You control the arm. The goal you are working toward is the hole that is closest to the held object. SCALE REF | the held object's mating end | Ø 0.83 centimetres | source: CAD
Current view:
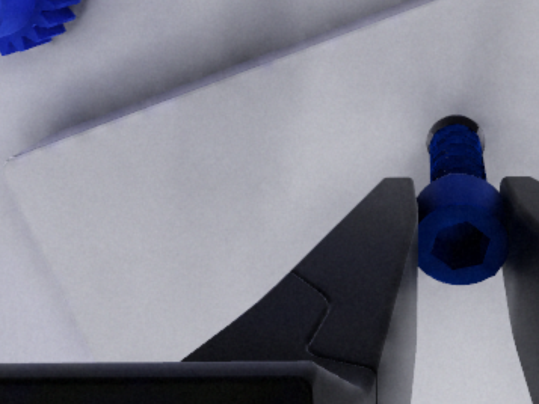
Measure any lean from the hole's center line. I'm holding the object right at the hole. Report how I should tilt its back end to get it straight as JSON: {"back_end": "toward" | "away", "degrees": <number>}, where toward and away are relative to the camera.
{"back_end": "toward", "degrees": 10}
